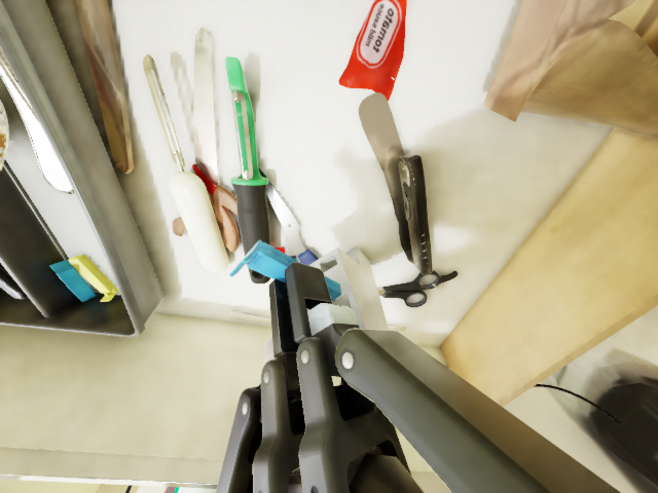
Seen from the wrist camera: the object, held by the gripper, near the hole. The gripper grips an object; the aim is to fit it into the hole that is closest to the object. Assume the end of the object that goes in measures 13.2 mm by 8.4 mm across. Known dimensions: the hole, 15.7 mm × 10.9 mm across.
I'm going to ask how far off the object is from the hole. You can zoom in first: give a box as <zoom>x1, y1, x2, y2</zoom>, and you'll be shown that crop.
<zoom>250, 200, 410, 360</zoom>
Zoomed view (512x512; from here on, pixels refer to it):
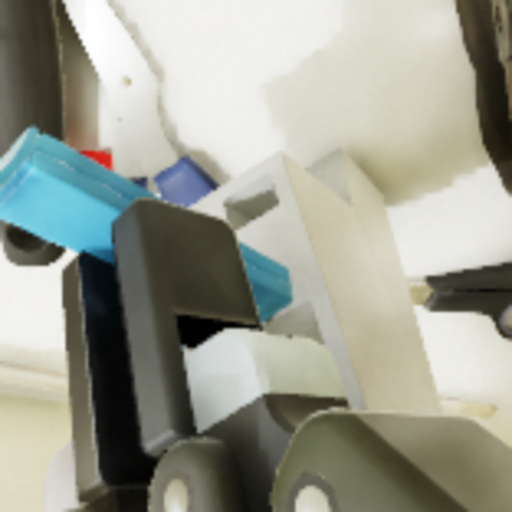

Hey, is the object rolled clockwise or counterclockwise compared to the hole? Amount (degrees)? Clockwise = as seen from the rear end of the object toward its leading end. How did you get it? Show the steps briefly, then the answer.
Across its leading end, its midline runs from [246, 316] to [293, 284]
Matched to the hole, that would run from [246, 317] to [293, 284]
So it's rolled about 1° clockwise
=> 1 degree clockwise

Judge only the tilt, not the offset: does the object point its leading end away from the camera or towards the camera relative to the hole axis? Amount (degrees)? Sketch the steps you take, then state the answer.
If it were straight, the object would be seen about 37° from end-on
It's seen about 52° from end-on
Its rear end leans 52 - 37 = 15° away from the camera, so its leading end points towards the camera
=> 15 degrees towards

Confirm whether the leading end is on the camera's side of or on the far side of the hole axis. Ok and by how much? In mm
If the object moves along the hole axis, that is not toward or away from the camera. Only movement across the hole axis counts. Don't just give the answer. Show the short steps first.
Leading end at [269, 301], hole at [287, 337]
Gap along the axis ≈ 17.4 mm
Pushed straight in, it lands at [313, 322]
Its miss has a component of 18.3 px towards the camera
Scale that way ≈ 3.9 px/mm
Offset = 18.3 / 3.9 = 4.7 mm
=> 4.7 mm to the camera's side

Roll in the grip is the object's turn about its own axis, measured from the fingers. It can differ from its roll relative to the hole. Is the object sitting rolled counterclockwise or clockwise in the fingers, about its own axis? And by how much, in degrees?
0 degrees
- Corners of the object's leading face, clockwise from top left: [245, 300], [290, 267], [296, 302], [248, 334]
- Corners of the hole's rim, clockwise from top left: [253, 329], [310, 299], [325, 345], [265, 375]
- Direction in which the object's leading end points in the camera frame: [0.73, 0.48, 0.49]
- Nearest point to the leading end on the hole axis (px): [241, 317]
